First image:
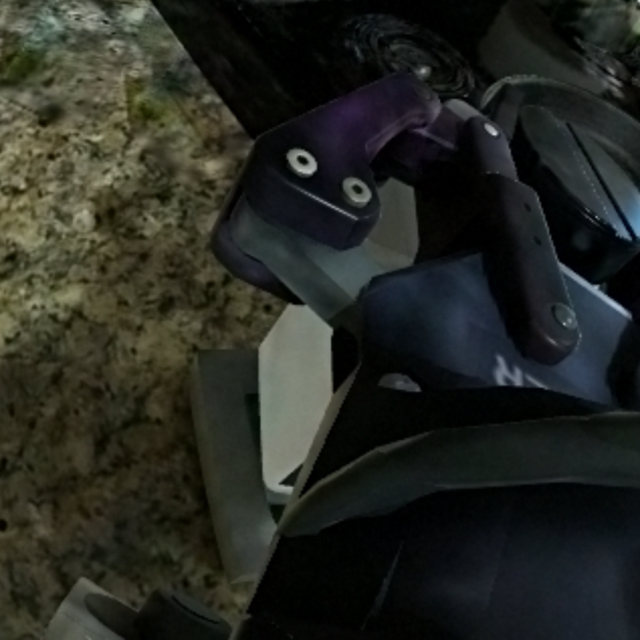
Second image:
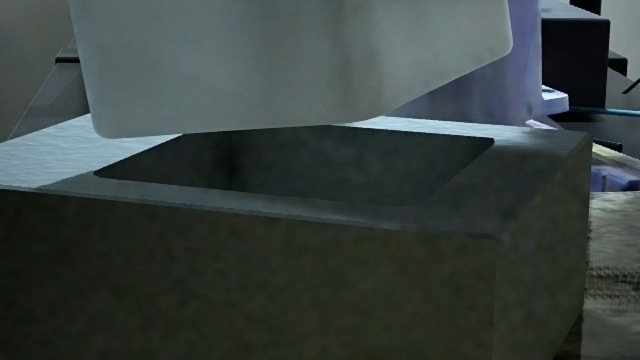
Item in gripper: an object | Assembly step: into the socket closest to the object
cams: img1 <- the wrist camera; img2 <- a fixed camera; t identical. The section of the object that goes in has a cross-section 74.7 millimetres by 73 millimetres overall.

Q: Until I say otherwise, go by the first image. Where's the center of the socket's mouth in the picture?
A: [330, 441]

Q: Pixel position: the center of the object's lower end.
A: [332, 425]

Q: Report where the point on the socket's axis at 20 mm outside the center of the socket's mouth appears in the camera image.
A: [342, 428]

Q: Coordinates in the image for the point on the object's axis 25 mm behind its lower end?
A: [357, 402]

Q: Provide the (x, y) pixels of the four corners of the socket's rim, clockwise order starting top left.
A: [240, 374], [377, 366], [423, 501], [274, 529]

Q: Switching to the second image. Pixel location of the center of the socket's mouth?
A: [306, 155]

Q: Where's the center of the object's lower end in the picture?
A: [312, 95]

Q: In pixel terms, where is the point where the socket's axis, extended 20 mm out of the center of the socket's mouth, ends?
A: [307, 70]

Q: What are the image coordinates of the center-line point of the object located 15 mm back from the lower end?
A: [300, 29]

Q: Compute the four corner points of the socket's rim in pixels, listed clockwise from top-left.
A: [81, 176], [225, 116], [501, 138], [415, 209]

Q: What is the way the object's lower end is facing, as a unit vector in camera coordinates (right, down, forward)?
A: [0.17, 0.96, 0.21]

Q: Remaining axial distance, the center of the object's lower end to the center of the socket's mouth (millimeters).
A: 15.0 mm

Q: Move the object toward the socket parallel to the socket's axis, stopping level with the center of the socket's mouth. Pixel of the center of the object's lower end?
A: [311, 159]

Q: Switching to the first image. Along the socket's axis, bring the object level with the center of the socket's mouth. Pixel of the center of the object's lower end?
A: [323, 435]

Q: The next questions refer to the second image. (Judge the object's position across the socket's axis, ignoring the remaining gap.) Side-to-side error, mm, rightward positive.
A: 1.2 mm

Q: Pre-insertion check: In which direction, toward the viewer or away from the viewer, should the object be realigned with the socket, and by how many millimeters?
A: Away from the viewer, 4.1 mm

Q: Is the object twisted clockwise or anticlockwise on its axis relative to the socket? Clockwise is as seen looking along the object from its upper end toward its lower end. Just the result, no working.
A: clockwise

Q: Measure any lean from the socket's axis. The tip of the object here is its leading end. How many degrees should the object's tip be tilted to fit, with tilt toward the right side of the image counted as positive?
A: -11°

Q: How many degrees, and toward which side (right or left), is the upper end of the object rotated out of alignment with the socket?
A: 11° to the left

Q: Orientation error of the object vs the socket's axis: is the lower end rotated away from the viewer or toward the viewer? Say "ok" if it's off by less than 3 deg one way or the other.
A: ok

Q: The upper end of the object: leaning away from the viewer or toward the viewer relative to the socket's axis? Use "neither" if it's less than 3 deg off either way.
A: neither

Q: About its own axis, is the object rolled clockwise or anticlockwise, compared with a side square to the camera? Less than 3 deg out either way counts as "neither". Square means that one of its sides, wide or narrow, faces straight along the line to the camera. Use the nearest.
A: clockwise

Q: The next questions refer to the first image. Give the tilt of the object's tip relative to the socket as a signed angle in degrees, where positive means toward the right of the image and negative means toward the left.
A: -8°

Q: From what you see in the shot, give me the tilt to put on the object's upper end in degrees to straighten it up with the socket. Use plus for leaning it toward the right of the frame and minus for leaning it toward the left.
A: -8°

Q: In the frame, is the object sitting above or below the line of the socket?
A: Above

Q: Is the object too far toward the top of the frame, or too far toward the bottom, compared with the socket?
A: Too far toward the top
